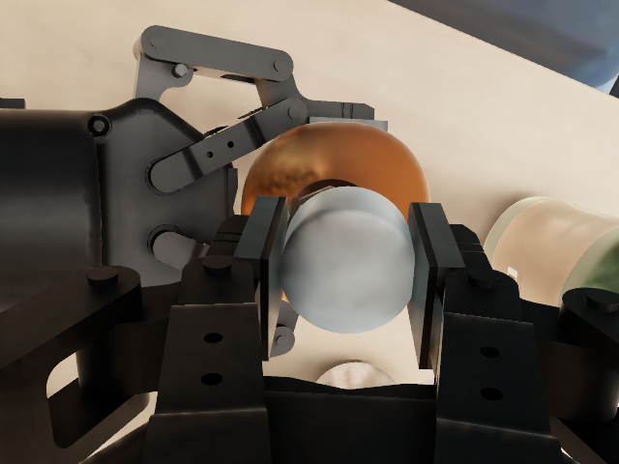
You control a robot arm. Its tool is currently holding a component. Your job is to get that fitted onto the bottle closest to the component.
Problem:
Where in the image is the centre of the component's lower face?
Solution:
[348, 244]
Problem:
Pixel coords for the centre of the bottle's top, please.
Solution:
[328, 234]
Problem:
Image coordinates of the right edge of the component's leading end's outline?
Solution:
[411, 244]
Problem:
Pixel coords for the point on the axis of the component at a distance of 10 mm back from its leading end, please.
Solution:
[348, 261]
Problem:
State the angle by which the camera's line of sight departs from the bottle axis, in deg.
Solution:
7
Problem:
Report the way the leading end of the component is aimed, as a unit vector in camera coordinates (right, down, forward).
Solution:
[0.05, -0.38, 0.92]
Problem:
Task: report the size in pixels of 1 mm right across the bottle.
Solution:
3.8
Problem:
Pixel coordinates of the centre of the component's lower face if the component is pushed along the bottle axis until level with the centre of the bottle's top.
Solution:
[348, 235]
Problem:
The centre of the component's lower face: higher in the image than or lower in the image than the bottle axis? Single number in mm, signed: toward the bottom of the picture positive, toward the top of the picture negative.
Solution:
0
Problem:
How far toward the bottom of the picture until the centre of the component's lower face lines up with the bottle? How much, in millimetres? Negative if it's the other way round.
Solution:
0
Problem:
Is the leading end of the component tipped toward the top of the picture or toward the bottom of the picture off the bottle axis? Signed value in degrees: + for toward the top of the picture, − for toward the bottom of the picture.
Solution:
16
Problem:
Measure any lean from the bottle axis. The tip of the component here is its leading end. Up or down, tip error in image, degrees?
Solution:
Up 16°
